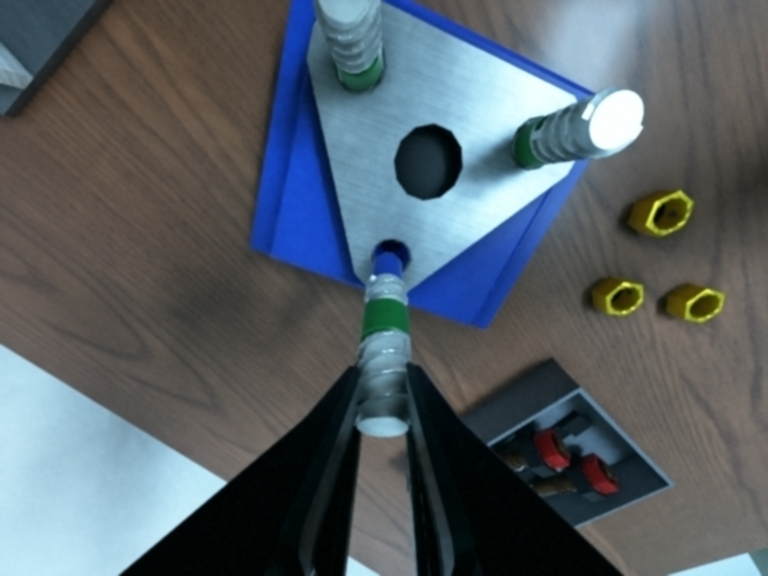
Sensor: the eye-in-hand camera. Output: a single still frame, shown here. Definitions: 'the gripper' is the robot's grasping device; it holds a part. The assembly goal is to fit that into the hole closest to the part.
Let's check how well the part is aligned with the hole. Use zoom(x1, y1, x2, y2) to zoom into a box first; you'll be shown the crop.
zoom(290, 220, 430, 360)
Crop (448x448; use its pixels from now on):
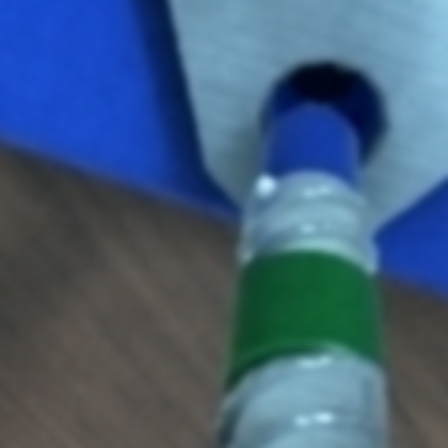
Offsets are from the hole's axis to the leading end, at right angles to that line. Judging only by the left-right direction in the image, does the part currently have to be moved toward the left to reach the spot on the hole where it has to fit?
No
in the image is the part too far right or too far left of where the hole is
too far left
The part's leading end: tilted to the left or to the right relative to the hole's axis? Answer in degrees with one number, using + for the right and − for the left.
1
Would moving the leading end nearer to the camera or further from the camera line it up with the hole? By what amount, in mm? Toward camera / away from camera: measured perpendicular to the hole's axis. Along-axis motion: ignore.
nearer, 0.9 mm
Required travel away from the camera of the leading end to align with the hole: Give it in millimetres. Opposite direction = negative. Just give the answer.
-0.9
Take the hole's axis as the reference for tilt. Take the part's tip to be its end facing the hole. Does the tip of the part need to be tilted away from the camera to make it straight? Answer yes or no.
yes
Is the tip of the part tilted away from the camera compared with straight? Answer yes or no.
no
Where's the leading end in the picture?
(311, 135)
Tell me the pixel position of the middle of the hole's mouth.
(324, 121)
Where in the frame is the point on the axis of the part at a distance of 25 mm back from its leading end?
(308, 231)
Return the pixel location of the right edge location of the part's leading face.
(351, 134)
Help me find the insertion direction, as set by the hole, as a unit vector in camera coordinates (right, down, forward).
[0.02, -0.38, 0.93]
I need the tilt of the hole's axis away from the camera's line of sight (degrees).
15°
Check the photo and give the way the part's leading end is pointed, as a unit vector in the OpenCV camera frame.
[0.03, -0.66, 0.75]
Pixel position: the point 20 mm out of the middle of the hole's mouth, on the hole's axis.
(325, 154)
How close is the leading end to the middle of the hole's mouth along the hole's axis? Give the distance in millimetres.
5.7 mm
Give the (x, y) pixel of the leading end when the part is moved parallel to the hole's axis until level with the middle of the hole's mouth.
(311, 126)
